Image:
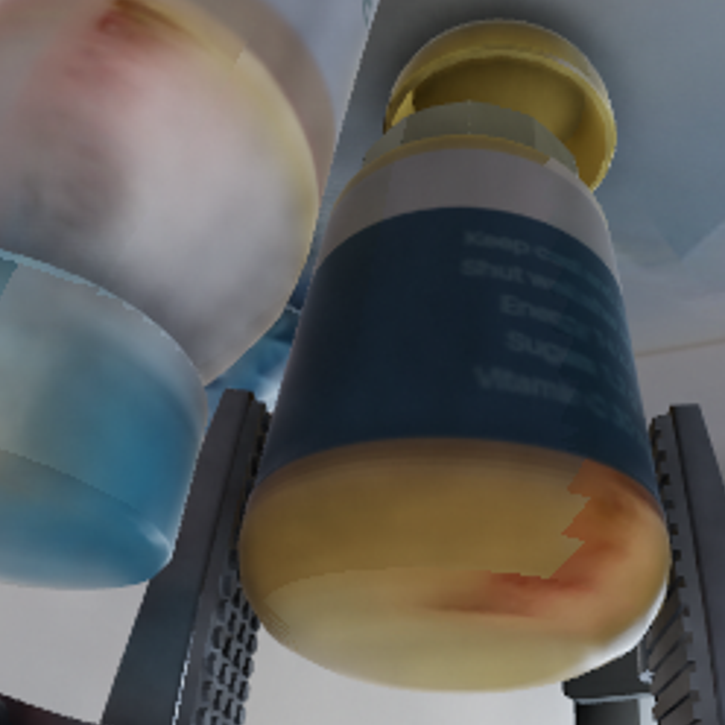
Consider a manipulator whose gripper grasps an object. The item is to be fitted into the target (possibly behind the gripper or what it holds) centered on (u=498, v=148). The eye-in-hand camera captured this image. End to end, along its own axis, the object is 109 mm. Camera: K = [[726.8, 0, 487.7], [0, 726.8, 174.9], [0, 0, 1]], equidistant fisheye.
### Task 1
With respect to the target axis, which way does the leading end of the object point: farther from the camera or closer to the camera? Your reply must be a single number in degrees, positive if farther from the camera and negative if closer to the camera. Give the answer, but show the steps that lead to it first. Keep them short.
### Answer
If it were straight, the object would be seen about 43° from end-on
It's seen about 36° from end-on
Its tail end leans 43 - 36 = 7° closer to the camera, so its leading end points farther from the camera
So: 7
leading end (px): [469, 199]
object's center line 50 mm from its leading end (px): [461, 355]
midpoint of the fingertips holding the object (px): [460, 431]
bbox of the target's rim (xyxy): [391, 57, 605, 224]
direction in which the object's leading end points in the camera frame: [0.01, -0.56, 0.83]
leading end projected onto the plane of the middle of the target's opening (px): [472, 149]
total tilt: 7 degrees
